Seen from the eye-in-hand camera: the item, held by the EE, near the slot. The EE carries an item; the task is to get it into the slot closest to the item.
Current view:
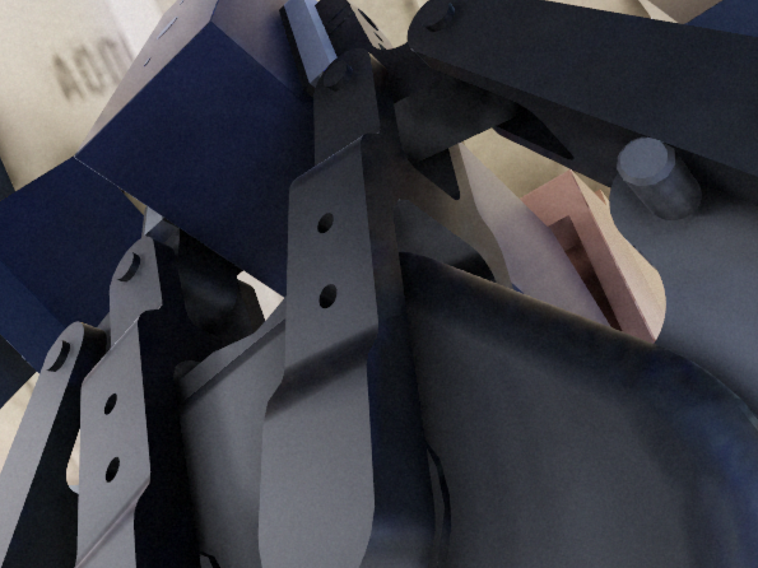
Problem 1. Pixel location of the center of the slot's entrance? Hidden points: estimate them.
(561, 338)

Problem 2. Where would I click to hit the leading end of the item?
(556, 336)

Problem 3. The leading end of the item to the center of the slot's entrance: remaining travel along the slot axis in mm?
7 mm

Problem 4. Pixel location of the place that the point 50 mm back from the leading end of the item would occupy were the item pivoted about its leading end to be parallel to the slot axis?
(469, 277)

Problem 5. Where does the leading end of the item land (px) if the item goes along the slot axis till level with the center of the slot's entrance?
(566, 343)

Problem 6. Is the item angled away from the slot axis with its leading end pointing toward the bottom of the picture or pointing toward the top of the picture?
Down

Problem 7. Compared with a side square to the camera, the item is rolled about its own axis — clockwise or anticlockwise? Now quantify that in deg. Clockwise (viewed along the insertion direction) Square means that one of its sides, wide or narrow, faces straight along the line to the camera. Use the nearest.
Clockwise, 20.9 degrees

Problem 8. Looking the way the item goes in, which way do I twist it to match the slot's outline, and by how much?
Clockwise, 9.6°

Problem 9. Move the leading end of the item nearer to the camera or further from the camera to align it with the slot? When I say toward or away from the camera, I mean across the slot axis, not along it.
Further

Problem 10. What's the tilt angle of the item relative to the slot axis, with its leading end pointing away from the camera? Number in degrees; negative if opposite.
-6.9

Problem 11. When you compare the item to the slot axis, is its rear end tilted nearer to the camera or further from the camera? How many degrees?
Further, 6.9 degrees

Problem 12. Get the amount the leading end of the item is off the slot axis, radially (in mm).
2 mm
